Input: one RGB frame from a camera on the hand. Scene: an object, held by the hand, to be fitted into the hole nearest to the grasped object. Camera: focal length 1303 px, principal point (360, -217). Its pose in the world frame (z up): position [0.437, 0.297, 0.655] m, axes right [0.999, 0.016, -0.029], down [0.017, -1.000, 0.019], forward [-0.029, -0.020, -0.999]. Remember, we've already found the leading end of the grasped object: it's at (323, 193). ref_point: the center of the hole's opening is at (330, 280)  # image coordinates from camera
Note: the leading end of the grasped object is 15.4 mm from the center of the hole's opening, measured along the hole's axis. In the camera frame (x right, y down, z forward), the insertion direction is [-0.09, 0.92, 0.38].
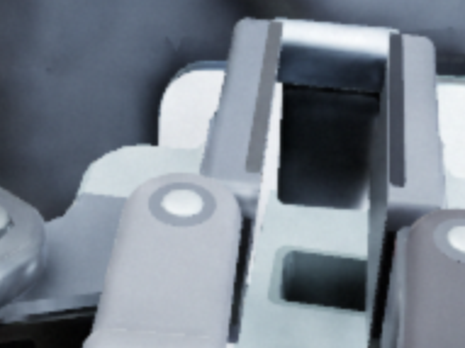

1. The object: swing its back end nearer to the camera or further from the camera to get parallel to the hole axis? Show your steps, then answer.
If it were straight, the object would be seen about 50° from end-on
It's seen about 52° from end-on
Its back end leans 52 - 50 = 2° further from the camera, so its leading end points nearer to the camera
Answer: nearer
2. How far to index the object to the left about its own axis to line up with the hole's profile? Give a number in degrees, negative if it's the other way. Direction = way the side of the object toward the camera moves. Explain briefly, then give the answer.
Across its leading end, its midline runs from (276, 189) to (370, 197)
Matched to the hole, that would run from (277, 187) to (370, 198)
So it's rolled about 3° to the right
Answer: 3
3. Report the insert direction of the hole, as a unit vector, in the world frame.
[-0.08, -0.93, -0.36]
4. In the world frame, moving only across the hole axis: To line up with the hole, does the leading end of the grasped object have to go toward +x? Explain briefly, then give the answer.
Move to the right ≈ 2.1 mm, along [1.00, -0.08, -0.02]
Move further from the camera ≈ 0.1 mm, along [0.01, 0.36, -0.93]
x: 2.1 × 1.0 + 0.1 × 0.01 = 2.1 mm
Answer: yes
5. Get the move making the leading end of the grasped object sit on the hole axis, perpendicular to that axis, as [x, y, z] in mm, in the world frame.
[2.1, -0.1, -0.2]
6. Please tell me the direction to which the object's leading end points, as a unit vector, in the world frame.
[-0.07, -0.94, -0.32]
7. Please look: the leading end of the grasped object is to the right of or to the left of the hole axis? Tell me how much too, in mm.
2.1 mm left
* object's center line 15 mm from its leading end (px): (331, 100)
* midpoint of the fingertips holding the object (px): (326, 91)
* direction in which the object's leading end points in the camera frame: [-0.08, 0.94, 0.34]
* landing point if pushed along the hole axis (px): (315, 279)
